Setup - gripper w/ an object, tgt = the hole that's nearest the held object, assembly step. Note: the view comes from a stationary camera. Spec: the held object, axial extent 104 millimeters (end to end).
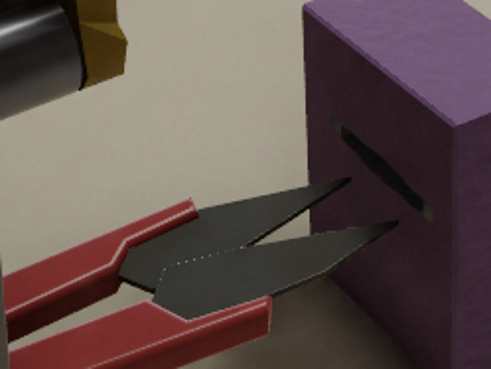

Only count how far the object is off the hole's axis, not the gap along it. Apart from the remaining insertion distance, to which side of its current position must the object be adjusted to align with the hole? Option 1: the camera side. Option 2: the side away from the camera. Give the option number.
2
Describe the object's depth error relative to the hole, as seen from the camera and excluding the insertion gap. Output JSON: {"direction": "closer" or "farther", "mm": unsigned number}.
{"direction": "closer", "mm": 2.2}
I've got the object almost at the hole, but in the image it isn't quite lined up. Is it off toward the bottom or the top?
bottom
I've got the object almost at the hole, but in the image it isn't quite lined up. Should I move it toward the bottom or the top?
top
